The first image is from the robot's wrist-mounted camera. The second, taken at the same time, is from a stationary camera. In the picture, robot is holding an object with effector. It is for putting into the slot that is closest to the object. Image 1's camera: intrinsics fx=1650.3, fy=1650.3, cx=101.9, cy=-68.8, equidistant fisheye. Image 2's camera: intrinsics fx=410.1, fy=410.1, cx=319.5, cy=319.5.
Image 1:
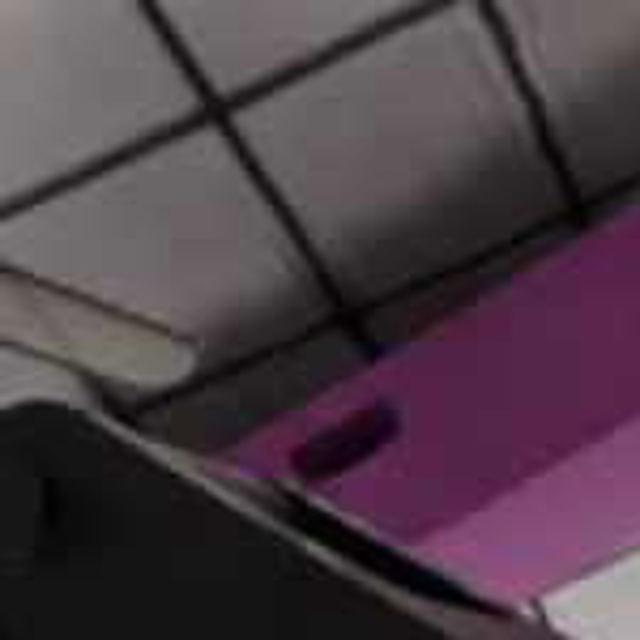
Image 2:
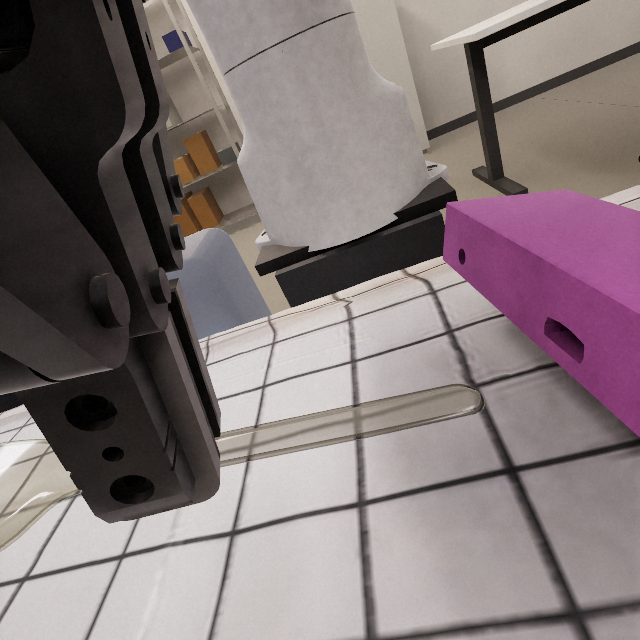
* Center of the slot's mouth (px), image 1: (345, 444)
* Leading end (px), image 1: (184, 373)
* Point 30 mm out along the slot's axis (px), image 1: (230, 385)
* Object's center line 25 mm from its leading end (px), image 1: (44, 320)
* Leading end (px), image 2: (481, 394)
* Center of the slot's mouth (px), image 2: (563, 337)
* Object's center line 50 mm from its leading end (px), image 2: (265, 442)
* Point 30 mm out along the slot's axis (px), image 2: (442, 353)
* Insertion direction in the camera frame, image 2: [0.99, -0.12, 0.07]
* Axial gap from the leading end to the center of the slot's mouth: 22.9 mm
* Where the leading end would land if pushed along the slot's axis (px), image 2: (575, 380)
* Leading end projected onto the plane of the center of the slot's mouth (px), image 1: (274, 418)

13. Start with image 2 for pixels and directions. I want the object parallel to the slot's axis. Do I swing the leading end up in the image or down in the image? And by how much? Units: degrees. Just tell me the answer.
Down, 4 degrees

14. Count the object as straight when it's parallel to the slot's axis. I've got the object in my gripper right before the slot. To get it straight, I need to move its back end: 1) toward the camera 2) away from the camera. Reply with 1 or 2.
2

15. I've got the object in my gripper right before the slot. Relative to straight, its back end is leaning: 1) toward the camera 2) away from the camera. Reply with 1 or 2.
1

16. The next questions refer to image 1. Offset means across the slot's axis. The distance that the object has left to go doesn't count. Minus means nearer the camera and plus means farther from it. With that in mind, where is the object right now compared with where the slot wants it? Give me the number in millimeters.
+10.3 mm
